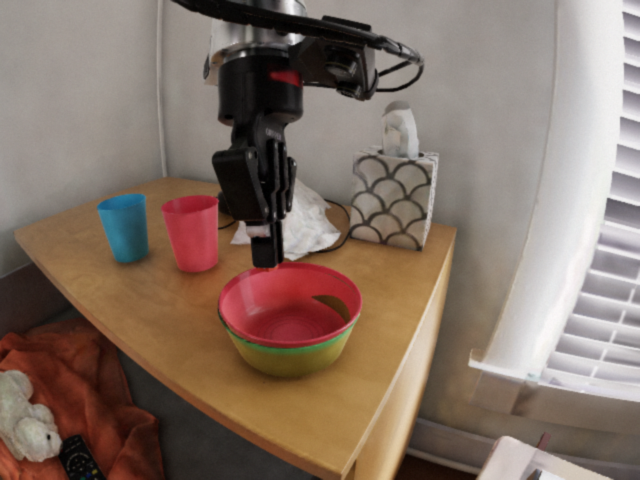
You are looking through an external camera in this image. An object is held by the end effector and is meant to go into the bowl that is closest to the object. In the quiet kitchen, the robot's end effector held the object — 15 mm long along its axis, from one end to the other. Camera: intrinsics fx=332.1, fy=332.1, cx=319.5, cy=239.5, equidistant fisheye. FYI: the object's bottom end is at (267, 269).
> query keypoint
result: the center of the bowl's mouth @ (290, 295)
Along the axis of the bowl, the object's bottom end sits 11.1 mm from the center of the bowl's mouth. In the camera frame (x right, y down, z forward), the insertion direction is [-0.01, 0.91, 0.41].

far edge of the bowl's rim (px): (286, 263)
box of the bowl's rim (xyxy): [221, 263, 359, 341]
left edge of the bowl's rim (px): (221, 298)
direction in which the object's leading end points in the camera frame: [0.05, 0.99, 0.16]
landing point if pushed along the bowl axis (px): (268, 280)
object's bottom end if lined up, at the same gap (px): (289, 284)

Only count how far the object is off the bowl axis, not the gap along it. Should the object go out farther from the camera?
No

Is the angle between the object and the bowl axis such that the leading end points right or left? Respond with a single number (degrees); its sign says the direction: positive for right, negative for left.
1

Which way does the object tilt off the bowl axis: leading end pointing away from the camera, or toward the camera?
toward

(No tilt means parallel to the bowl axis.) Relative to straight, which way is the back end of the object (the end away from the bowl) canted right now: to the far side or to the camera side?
Far side

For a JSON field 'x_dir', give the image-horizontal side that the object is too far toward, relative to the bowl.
left
